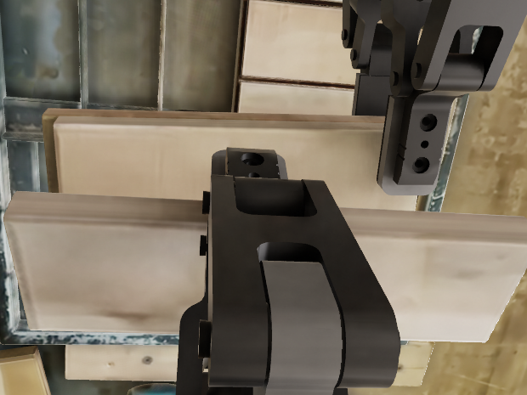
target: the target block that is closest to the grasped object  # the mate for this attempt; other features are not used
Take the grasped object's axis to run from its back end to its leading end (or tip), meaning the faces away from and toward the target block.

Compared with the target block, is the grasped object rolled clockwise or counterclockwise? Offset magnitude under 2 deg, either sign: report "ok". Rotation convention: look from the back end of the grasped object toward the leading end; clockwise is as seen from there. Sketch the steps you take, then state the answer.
Across its leading end, its midline runs from (28, 250) to (497, 269)
Matched to the target block, that would run from (29, 253) to (499, 266)
So it's rolled about 1° clockwise
Answer: ok
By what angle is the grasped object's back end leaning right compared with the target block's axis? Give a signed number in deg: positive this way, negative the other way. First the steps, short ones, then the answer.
Leading end at (272, 259)
10 mm back along its center line: (274, 283)
If it were straight, that would be at (277, 276)
The difference has a component of 4.9 px left
At about 3.36 px/mm, that's 4.9 / 3.36 = 1.5 mm
Its back end leans asin(1.5 / 10) = 9° that way, so its leading end points right
Answer: -9
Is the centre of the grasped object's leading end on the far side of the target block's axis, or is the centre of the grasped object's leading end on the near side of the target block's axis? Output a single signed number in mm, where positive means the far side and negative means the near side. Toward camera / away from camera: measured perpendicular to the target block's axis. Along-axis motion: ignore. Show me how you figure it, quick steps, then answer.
Leading end at (272, 259), target block at (246, 184)
Gap along the axis ≈ 56.1 mm
Pushed straight on, it lands at (252, 191)
Its miss has a component of 8.8 px to the far side
Scale that way ≈ 2.29 px/mm
Offset = 8.8 / 2.29 = 3.8 mm
Answer: +3.8
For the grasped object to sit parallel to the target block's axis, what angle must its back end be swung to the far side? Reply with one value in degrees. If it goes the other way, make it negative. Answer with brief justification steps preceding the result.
If it were straight, the grasped object would be seen about 31° from end-on
It's seen about 45° from end-on
Its back end leans 45 - 31 = 14° to the far side, so its leading end points to the near side
Answer: -14
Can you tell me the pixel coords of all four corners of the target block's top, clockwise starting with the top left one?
(51, 123), (430, 130), (411, 235), (61, 238)
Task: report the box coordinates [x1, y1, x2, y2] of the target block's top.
[51, 123, 430, 238]
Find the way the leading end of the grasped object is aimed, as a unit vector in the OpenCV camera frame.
[-0.04, -0.62, 0.78]
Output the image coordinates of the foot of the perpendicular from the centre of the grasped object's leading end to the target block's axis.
(265, 250)
